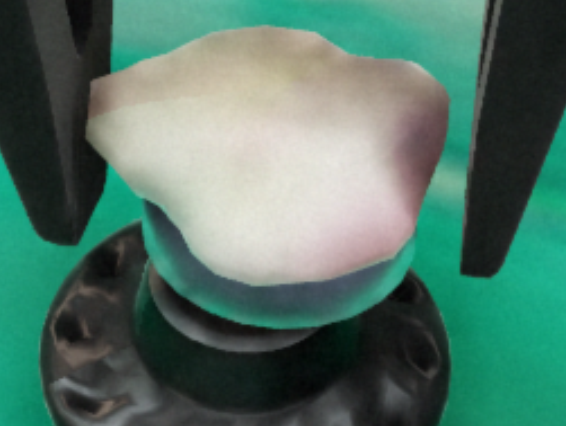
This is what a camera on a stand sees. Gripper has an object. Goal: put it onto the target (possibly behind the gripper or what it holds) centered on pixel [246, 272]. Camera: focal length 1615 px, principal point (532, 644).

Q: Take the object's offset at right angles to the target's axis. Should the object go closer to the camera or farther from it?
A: Closer
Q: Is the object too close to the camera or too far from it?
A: Too far
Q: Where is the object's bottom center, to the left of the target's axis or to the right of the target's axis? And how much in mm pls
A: right, 3.2 mm
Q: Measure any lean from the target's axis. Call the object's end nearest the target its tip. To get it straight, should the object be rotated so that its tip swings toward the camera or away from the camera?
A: Away from the camera
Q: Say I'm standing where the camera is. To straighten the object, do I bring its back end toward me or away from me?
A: Toward
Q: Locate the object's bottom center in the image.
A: (280, 227)
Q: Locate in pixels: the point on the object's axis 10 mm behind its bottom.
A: (281, 141)
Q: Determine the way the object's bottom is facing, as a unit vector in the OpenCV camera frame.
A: [-0.14, 0.53, 0.84]
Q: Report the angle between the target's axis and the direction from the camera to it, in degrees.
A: 41.5 degrees
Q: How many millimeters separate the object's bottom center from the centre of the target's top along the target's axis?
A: 4.4 mm
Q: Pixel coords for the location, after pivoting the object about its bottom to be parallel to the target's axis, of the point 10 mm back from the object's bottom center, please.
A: (280, 146)
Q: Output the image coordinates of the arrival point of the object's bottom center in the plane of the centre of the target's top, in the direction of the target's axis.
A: (281, 260)
